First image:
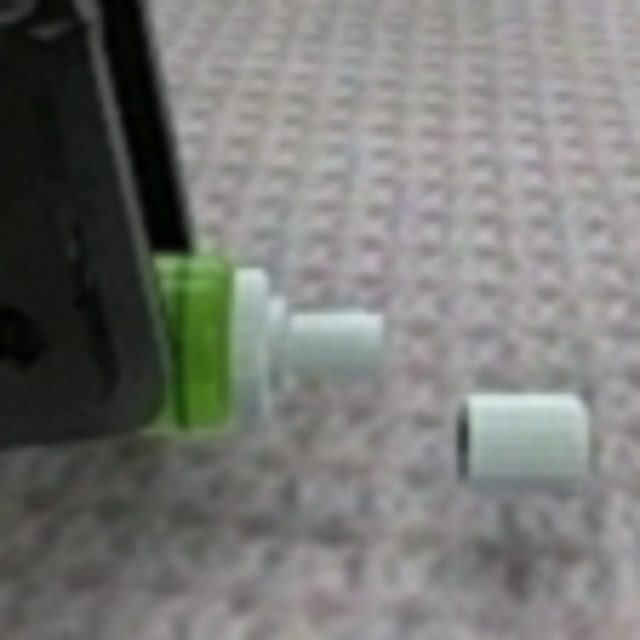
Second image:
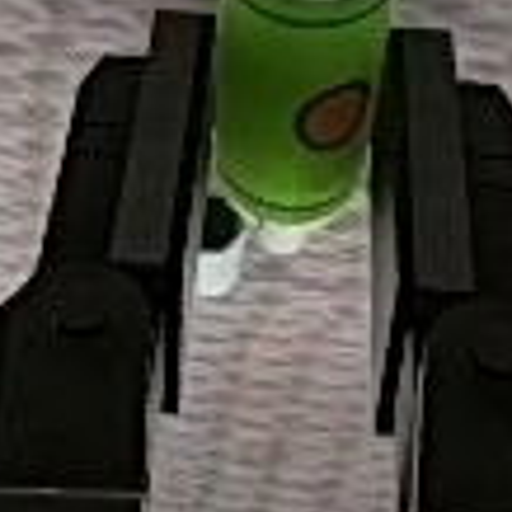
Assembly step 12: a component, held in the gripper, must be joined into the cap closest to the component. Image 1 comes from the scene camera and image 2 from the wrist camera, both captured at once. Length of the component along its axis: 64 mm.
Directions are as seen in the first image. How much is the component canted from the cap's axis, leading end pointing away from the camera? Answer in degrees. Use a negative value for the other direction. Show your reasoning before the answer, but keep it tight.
If it were straight, the component would be seen about 88° from end-on
It's seen about 88° from end-on
Its back end leans 88 - 88 = 0°
Answer: 0
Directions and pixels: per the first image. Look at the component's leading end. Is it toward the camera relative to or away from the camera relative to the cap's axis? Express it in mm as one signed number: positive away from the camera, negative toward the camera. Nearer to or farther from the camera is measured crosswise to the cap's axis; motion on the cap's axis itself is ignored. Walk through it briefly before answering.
The first image: leading end at (380, 346), cap at (463, 443)
The second image: leading end at (280, 232), cap at (207, 223)
Let g be the gap along the axis, d the offset away from the first image's camera, and s the offset downward in the first image
s ≈ -9.3 mm
In the first image it looks 8.2 mm out along the axis: 1.0 g + 0.1 d = 8.2
In the second image it looks 9.0 mm across the axis (right is positive): 0.89 d - 0.46 s = 9.0
Solving: g = 7.7 mm, d = 5.3 mm
Answer: 5.3
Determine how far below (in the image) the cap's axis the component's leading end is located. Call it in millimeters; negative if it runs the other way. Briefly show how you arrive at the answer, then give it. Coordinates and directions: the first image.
Leading end at (380, 346), cap at (463, 443)
Gap along the axis ≈ 7.8 mm
Pushed straight in, it lands at (459, 347)
Its miss has a component of 95.9 px up in the image
Scale that way ≈ 10.35 px/mm
Offset = 95.9 / 10.35 = 9.3 mm
Answer: -9.3
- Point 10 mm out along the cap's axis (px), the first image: (358, 442)
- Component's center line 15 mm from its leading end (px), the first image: (227, 344)
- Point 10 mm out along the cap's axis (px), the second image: (208, 181)
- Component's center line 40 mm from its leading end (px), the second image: (302, 27)
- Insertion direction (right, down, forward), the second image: [0.04, 0.68, 0.74]
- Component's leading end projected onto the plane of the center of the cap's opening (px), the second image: (277, 265)
